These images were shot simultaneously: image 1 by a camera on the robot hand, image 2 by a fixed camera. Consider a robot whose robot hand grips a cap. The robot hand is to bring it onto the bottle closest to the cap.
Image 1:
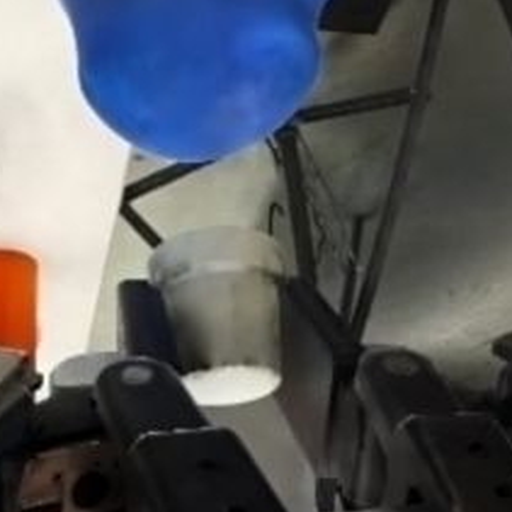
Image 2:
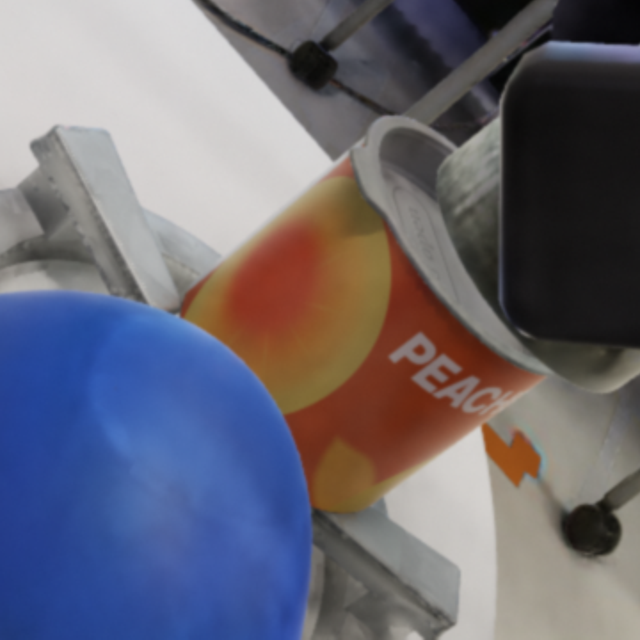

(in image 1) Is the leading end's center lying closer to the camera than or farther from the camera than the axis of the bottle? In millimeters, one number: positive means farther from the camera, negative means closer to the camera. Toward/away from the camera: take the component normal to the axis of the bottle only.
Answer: -5.3
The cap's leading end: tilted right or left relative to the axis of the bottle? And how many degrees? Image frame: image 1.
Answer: 0.7° left
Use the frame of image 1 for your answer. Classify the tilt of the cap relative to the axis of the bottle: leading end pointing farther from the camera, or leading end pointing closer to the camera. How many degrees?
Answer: 0.6° closer
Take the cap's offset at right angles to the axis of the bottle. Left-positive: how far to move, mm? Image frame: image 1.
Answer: -2.9 mm
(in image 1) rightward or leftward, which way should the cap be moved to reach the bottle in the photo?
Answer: rightward
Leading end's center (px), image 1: [214, 260]
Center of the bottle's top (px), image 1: [217, 139]
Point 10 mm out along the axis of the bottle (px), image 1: [221, 179]
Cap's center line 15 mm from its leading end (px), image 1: [221, 335]
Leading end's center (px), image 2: [531, 271]
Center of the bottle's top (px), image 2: [244, 440]
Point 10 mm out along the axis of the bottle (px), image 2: [320, 382]
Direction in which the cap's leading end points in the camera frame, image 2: [-0.75, 0.59, 0.30]
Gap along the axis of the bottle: 30.9 mm
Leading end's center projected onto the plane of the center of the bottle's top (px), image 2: [289, 450]
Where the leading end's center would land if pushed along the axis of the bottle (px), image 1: [201, 125]
